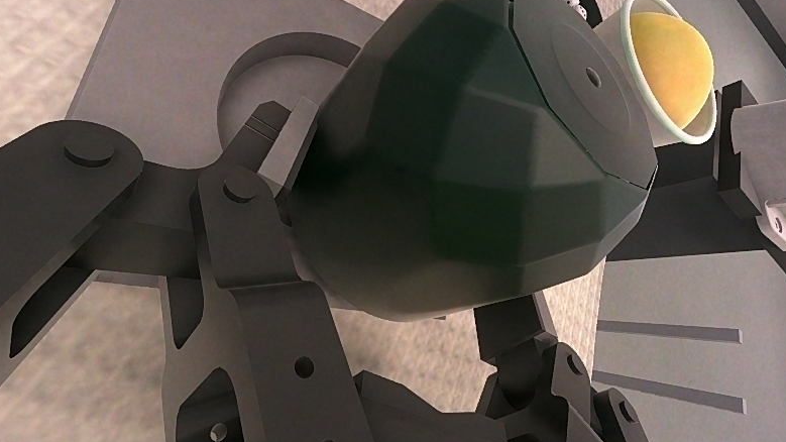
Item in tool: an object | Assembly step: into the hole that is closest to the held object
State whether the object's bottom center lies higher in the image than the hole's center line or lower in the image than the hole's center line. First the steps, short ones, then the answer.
Bottom at (399, 201), hole at (337, 131)
Gap along the axis ≈ 13.8 mm
Pushed straight in, it lands at (380, 210)
Its miss has a component of 71.1 px toward the bottom of the picture
Scale that way ≈ 2.63 px/mm
Offset = 71.1 / 2.63 = 27.0 mm
So: Lower
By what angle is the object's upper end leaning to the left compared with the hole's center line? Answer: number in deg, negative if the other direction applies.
-5
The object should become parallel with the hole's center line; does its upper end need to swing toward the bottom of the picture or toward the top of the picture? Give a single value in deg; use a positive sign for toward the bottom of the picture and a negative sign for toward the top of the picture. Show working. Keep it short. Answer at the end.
Bottom at (399, 201)
50 mm back along its center line: (522, 121)
If it were straight, that would be at (515, 151)
The difference has a component of 35.2 px toward the top of the picture
At about 4.23 px/mm, that's 35.2 / 4.23 = 8.3 mm
Its upper end leans asin(8.3 / 50) = 10° that way, so its bottom points toward the bottom of the picture
So: 10
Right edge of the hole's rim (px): (427, 151)
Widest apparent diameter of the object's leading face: 235 px
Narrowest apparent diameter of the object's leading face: 179 px
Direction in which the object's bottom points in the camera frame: [-0.55, 0.36, 0.75]
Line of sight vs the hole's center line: 31°
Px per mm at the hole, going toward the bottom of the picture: 2.6
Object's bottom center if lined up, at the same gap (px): (351, 114)
